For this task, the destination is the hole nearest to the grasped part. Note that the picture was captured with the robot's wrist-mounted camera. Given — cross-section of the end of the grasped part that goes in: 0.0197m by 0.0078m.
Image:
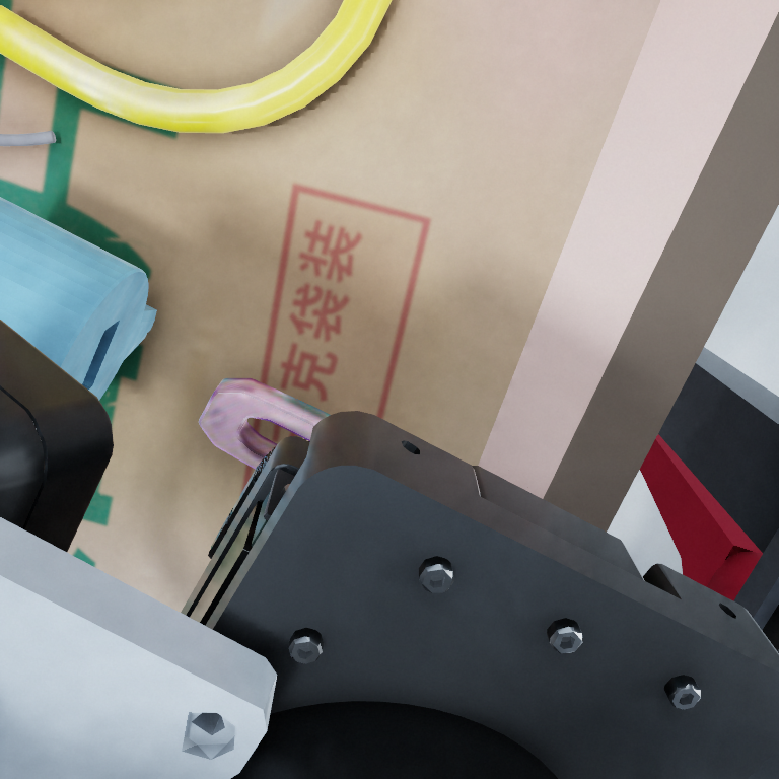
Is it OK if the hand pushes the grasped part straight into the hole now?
Not yet. Tilt the grasped part's back end 2 deg towards the camera, pivoting on its leading end. Shift the grasped part 3 mm down in the image and 1 mm away from the camera. Then slide it straight in.
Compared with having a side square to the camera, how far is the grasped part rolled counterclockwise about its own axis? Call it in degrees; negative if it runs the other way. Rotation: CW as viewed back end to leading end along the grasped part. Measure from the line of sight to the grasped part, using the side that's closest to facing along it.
26
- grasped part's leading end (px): (210,400)
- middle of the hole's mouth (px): (98,359)
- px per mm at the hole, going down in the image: 4.2
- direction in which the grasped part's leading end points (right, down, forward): [-0.87, -0.47, -0.15]
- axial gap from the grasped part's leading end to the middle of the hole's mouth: 28 mm
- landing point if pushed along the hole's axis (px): (104,347)
